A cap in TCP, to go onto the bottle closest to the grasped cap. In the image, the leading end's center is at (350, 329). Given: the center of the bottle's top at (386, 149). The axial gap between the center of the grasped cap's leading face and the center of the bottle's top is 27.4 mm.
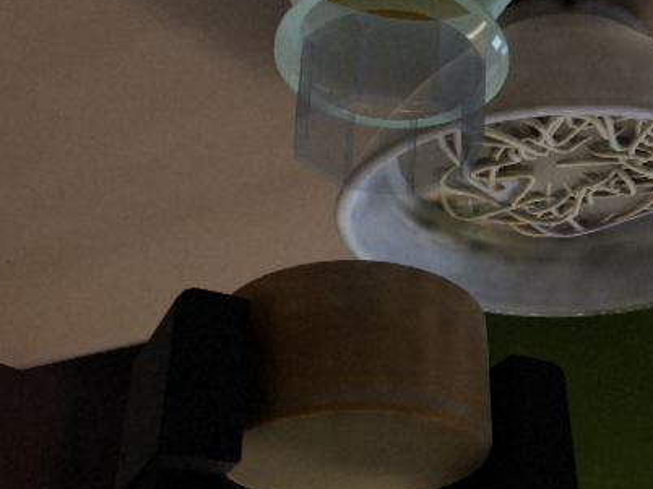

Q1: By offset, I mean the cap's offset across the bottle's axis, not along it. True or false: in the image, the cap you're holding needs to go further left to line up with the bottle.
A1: False
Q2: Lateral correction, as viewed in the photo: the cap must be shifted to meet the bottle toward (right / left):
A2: Right
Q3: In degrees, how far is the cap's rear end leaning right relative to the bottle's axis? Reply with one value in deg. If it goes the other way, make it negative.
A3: +5
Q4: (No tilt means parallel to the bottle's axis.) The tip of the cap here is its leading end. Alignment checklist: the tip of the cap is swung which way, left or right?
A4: left
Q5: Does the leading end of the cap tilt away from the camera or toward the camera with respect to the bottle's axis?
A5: away
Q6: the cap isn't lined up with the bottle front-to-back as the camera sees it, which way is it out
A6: forward, toward the camera
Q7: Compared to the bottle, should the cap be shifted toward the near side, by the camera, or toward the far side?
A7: Toward the far side, 5.1 mm.
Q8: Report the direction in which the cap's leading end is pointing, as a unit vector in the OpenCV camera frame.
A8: [-0.05, -0.88, 0.48]
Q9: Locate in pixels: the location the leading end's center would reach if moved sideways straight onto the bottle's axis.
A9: (373, 345)
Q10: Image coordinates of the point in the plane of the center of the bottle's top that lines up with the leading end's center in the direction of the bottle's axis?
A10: (364, 127)
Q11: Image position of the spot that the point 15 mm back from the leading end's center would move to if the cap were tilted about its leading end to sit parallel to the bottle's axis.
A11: (340, 456)
